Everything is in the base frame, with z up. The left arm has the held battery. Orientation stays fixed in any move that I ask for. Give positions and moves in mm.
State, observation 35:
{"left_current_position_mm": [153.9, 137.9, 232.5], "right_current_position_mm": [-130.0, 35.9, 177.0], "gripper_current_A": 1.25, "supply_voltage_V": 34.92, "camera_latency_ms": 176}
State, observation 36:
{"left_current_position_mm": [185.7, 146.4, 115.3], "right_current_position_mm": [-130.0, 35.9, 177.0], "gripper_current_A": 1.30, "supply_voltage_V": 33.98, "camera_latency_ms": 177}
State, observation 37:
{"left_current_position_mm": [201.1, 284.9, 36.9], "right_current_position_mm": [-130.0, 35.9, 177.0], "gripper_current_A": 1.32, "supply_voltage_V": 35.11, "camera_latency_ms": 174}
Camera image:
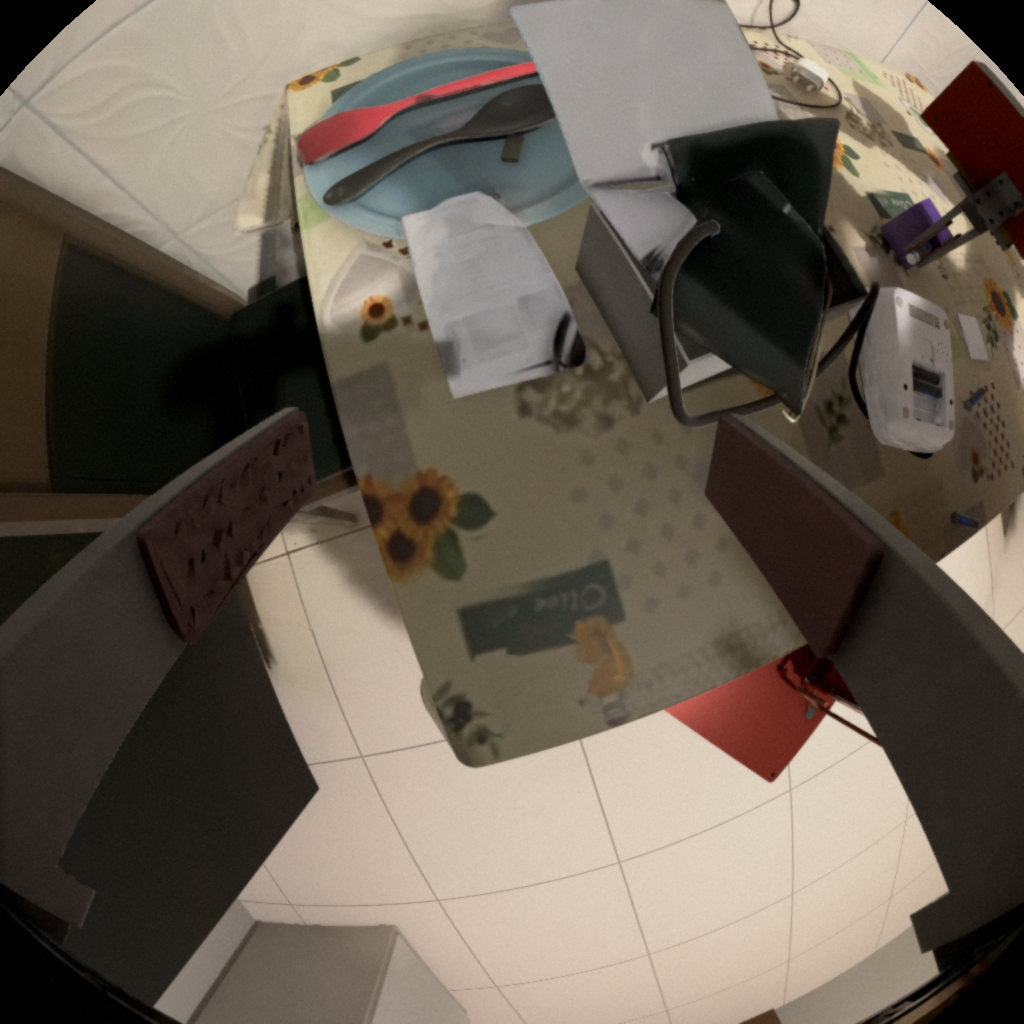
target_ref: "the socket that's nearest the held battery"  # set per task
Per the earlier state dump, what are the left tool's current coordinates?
[201.1, 284.9, 36.9]
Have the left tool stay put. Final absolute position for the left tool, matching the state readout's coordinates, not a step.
[201.1, 284.9, 36.9]
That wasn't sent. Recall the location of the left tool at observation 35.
[153.9, 137.9, 232.5]
